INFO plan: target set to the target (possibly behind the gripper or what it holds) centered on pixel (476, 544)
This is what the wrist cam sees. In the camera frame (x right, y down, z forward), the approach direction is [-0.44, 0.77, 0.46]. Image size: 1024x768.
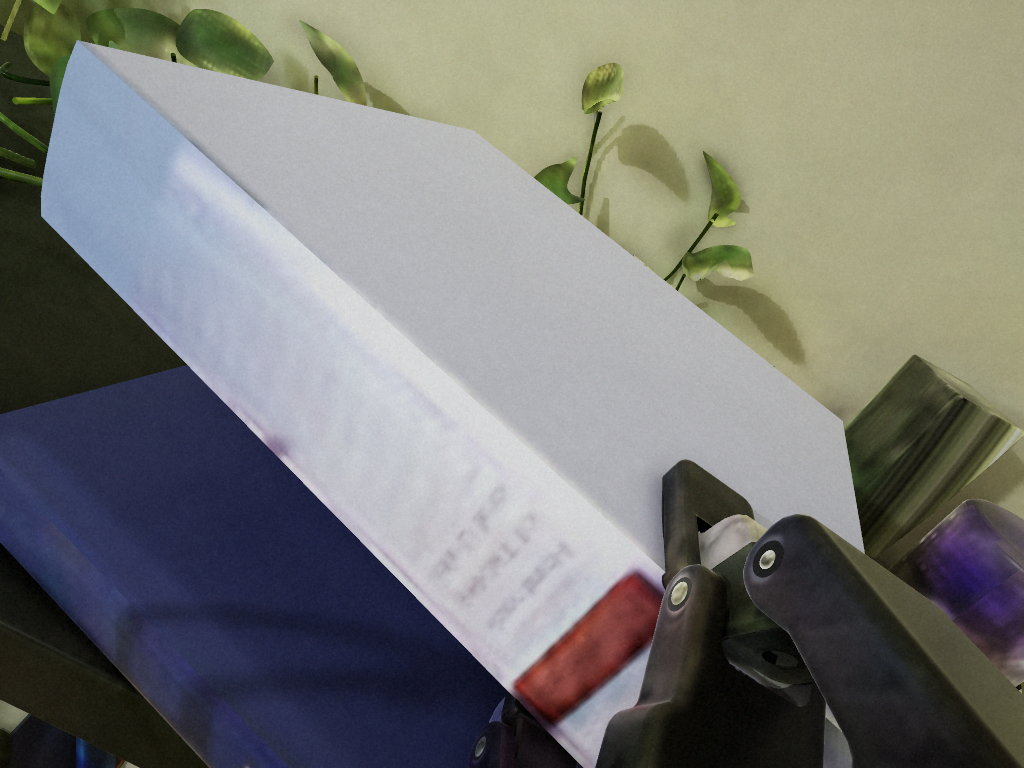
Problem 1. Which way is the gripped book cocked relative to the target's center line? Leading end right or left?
Left
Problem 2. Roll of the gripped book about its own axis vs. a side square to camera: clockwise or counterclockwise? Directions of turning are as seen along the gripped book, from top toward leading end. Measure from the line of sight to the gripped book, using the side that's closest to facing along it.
Clockwise
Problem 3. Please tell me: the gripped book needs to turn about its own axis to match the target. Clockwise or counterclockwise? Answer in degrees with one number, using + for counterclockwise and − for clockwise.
1
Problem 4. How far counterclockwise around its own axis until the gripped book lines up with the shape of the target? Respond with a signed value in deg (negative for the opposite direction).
1
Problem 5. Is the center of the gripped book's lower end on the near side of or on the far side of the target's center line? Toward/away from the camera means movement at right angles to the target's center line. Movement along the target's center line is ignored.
Far side
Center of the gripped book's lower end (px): [504, 397]
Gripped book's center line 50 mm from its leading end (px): [578, 293]
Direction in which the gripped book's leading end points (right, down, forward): [-0.52, 0.72, 0.46]
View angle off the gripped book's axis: 61°
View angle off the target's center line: 48°
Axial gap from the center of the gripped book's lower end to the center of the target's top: 47 mm
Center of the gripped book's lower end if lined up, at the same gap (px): [533, 456]
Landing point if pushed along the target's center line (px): [454, 482]
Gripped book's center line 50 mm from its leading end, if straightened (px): [567, 287]
